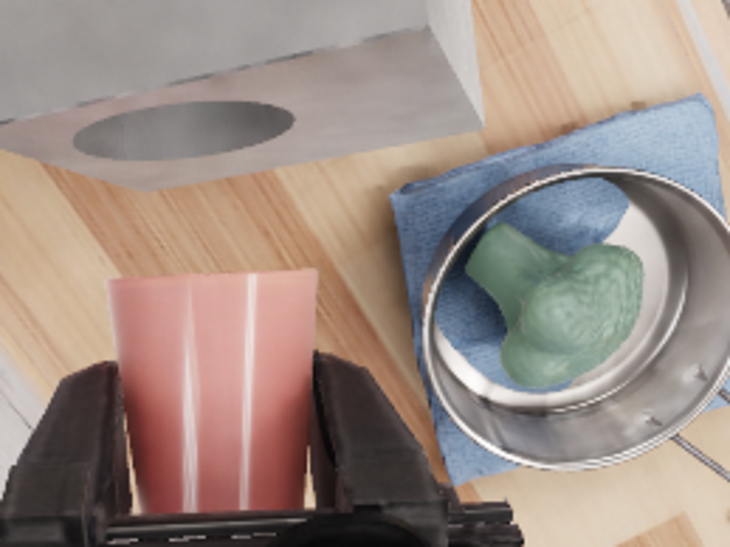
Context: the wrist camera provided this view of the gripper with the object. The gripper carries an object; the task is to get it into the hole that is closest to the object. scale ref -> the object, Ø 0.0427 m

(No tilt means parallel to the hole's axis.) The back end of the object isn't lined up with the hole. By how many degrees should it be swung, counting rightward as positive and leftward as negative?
+3°

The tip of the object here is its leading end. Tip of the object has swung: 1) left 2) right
2

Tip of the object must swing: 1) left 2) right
1

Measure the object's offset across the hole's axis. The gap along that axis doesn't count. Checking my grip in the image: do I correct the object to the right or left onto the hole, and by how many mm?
Left, 2 mm

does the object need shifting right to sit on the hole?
no

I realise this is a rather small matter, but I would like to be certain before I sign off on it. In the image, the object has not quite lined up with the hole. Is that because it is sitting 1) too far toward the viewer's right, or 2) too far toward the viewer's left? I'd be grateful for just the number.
1

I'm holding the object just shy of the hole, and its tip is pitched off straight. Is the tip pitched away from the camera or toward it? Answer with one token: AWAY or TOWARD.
TOWARD

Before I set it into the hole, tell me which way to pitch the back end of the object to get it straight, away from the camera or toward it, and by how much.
Toward the camera by 5°
